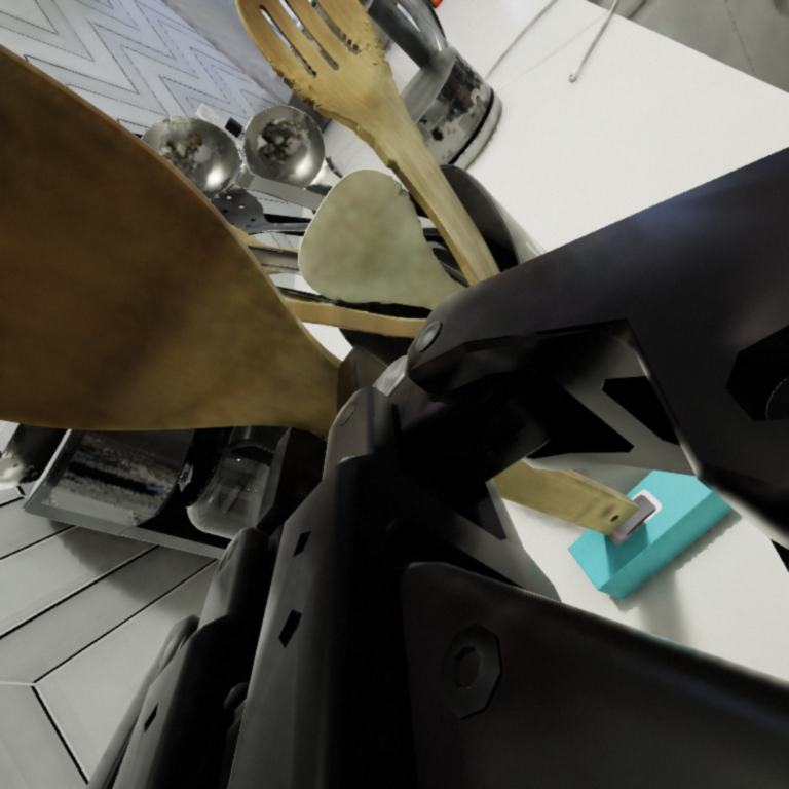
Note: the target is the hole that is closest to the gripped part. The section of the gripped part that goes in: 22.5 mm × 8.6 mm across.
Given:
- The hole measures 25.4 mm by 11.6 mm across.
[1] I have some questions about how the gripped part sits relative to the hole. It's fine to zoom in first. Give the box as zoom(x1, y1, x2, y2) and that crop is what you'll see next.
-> zoom(520, 400, 710, 590)
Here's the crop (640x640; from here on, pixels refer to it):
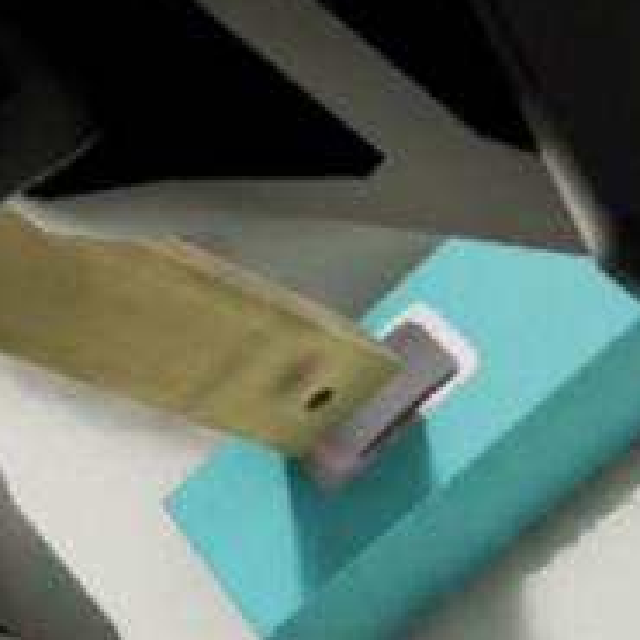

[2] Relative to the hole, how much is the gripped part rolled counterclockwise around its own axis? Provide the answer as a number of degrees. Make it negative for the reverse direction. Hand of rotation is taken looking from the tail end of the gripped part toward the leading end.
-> 0

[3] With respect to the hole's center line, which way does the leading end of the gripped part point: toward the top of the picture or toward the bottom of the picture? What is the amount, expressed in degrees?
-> Up, 3 degrees

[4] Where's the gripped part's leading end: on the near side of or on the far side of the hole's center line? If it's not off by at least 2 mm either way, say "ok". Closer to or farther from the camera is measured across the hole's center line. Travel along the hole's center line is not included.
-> Far side

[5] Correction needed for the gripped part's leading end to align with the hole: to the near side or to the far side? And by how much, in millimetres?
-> Near side, 3.9 mm

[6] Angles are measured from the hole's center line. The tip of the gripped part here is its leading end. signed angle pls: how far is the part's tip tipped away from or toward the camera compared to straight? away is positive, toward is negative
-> +6°

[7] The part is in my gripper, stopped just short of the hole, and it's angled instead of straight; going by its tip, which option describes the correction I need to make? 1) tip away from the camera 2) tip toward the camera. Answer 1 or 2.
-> 2

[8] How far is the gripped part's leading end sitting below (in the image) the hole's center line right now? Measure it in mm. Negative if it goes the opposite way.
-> 2.6

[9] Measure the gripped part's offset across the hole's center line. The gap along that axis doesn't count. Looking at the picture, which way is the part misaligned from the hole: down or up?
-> Down
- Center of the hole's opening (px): x=372, y=395
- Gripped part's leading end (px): x=337, y=395
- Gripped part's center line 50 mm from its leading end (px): x=188, y=330
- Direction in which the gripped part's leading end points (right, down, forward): [0.71, 0.34, 0.62]
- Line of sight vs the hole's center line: 27 degrees
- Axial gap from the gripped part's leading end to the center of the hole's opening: 1.3 mm
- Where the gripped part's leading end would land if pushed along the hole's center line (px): x=341, y=397
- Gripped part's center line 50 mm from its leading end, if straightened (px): x=166, y=297
